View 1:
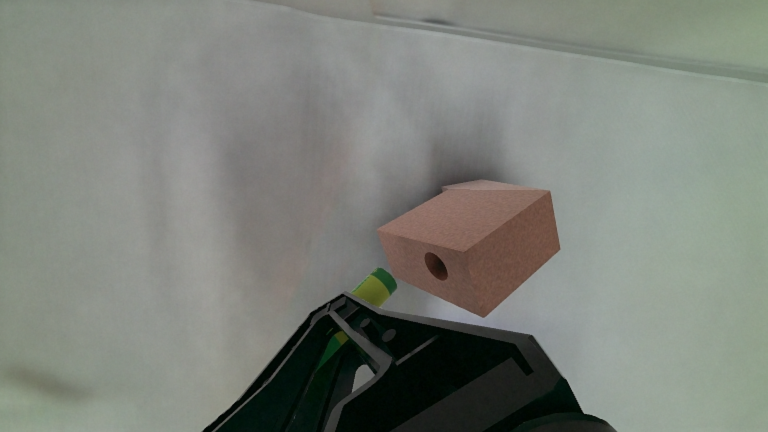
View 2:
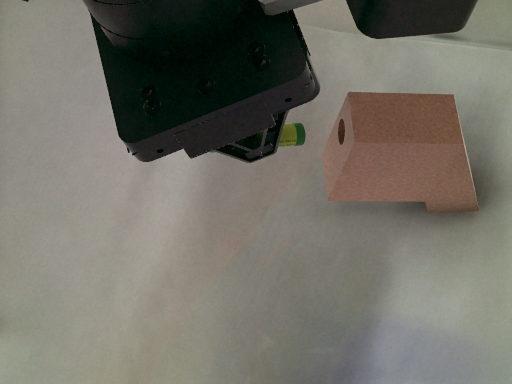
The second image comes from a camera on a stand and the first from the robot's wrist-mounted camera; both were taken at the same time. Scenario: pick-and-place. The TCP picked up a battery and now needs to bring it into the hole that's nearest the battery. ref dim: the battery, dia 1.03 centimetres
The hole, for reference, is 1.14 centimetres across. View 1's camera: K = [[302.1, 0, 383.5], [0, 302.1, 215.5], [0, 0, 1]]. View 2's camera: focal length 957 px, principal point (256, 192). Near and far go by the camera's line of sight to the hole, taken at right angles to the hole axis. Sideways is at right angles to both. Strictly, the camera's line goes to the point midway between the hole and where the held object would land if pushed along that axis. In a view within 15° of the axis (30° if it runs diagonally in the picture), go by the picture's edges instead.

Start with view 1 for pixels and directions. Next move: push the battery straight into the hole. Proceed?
Not yet. Swing the battery's tail end 11.0 deg toward the top of the picture, pivoting on its leading end. Shift the battery 6 mm toward the bottom of the picture and 5 mm toward the viewer. Then push it straight in.
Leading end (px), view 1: (388, 275)
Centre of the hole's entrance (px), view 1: (435, 266)
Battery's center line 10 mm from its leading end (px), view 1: (369, 295)
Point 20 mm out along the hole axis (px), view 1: (391, 297)
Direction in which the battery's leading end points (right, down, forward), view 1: [0.67, -0.57, 0.48]
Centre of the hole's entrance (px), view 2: (341, 131)
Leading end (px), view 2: (303, 133)
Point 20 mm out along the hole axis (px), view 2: (296, 130)
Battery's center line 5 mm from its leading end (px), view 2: (293, 134)
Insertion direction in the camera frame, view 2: [0.99, 0.01, 0.17]
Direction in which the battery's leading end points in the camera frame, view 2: [0.94, -0.09, 0.33]
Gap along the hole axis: 15 mm
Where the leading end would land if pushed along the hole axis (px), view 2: (336, 134)
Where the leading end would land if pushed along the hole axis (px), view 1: (420, 255)
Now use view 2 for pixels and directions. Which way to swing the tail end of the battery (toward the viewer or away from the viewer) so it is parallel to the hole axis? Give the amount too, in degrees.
Away, 9.9 deg
